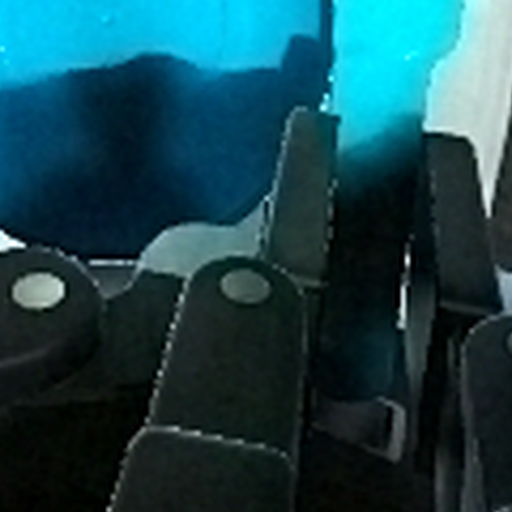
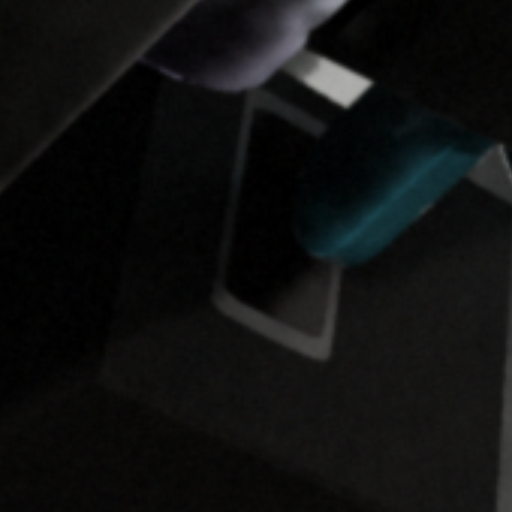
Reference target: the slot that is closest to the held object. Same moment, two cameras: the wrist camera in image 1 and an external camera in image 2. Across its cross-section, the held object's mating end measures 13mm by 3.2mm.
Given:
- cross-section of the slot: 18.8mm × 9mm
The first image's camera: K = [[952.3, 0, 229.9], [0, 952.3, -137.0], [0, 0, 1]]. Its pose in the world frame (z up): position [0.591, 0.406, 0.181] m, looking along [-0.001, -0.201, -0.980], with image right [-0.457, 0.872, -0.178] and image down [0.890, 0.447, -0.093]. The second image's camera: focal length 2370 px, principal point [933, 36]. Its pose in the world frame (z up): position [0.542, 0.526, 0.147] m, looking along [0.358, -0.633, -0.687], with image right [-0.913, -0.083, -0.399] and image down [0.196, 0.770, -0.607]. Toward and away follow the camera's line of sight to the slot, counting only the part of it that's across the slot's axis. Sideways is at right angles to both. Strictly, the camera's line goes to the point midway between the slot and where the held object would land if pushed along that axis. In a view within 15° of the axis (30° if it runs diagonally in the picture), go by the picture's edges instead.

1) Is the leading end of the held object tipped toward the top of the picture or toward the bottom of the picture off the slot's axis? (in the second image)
Down
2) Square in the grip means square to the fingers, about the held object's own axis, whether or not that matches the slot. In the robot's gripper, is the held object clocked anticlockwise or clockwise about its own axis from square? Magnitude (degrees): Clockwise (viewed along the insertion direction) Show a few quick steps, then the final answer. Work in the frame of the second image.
Across its leading end, its midline runs from [288, 223] to [323, 239]
Square in the fingers, that would run from [288, 224] to [323, 239]
So it's rolled about 1° clockwise
Answer: Clockwise, 1°
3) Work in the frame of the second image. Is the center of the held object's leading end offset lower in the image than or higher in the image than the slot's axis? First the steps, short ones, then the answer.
Leading end at [305, 231], slot at [287, 220]
Gap along the axis ≈ 1.4 mm
Pushed straight in, it lands at [294, 240]
Its miss has a component of 19.9 px toward the bottom of the picture
Scale that way ≈ 13.21 px/mm
Offset = 19.9 / 13.21 = 1.5 mm
Answer: Lower
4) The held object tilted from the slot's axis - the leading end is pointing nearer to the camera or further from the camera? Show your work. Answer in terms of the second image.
If it were straight, the held object would be seen about 49° from end-on
It's seen about 57° from end-on
Its tail end leans 57 - 49 = 8° further from the camera, so its leading end points nearer to the camera
Answer: Nearer
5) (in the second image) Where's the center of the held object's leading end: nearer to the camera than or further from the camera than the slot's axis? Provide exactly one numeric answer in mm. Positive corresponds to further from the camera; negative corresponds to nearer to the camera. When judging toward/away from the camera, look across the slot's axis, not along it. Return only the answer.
-0.8
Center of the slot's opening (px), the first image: [330, 404]
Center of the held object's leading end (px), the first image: [343, 396]
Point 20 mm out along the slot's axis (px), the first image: [366, 292]
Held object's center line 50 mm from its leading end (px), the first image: [378, 85]
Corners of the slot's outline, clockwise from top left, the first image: [276, 358], [395, 407], [389, 454], [262, 400]
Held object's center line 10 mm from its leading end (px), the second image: [391, 152]
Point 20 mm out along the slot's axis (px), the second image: [461, 92]
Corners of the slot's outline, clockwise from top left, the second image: [254, 101], [347, 154], [322, 344], [222, 293]
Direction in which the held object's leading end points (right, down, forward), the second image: [-0.72, 0.61, 0.32]
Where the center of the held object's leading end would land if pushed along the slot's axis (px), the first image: [340, 404]
